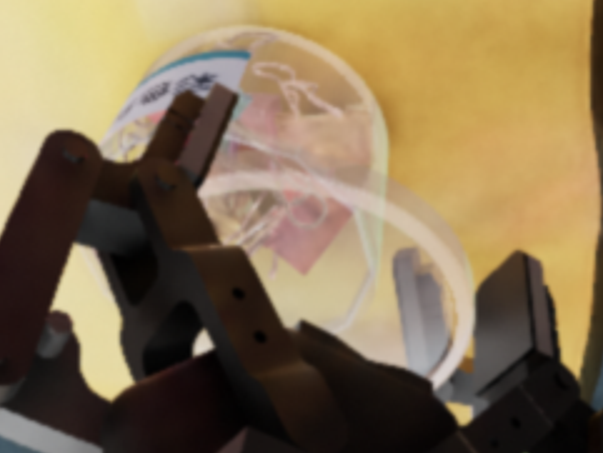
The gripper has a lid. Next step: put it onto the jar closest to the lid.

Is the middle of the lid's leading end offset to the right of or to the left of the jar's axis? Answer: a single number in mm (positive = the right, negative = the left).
23.2

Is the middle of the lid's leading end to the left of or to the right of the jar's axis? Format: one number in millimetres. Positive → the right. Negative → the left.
23.2

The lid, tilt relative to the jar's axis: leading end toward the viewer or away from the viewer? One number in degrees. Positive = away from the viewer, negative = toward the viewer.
0

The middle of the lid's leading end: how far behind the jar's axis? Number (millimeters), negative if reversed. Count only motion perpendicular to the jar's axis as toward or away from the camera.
-6.2
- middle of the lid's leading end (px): [293, 294]
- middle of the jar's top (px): [219, 258]
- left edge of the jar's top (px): [75, 216]
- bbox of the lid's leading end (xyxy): [123, 150, 472, 402]
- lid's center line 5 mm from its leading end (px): [290, 307]
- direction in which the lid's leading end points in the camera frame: [0.18, -0.44, 0.88]
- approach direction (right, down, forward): [0.18, -0.44, 0.88]
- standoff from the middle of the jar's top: 12.7 mm
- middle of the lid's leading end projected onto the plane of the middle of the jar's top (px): [300, 264]
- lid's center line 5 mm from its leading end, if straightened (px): [290, 307]
